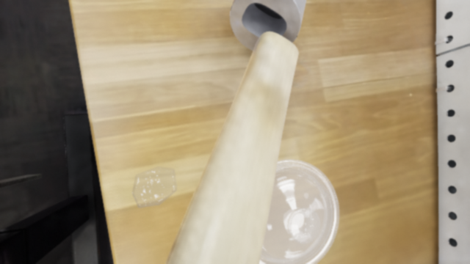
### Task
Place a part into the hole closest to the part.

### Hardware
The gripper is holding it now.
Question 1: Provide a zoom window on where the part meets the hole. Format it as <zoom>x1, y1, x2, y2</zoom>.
<zoom>150, 0, 400, 250</zoom>
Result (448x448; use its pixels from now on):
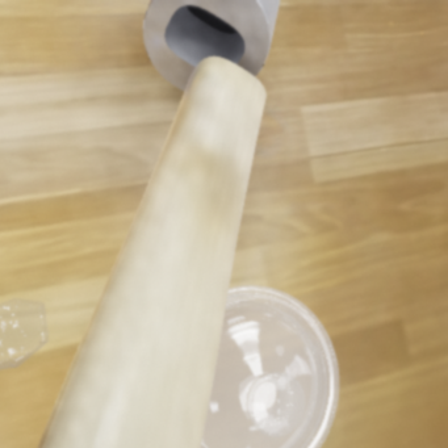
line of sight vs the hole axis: 32°
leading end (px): [227, 87]
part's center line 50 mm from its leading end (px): [199, 182]
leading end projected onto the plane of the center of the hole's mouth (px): [231, 73]

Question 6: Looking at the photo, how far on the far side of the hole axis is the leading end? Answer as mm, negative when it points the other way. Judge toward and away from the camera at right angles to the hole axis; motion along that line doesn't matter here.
8.2

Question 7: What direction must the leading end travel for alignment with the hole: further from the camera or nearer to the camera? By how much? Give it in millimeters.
nearer, 8.2 mm

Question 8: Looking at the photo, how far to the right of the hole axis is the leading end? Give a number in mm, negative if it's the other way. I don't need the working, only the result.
12.7

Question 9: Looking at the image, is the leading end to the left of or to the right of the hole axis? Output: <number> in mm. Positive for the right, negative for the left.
12.7
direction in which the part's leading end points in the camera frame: [0.27, -0.75, 0.60]
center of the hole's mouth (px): [204, 42]
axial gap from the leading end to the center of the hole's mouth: 8.7 mm

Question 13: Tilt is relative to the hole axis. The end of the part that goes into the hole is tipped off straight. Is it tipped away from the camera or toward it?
away

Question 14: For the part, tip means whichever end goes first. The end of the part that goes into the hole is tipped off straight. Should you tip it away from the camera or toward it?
toward
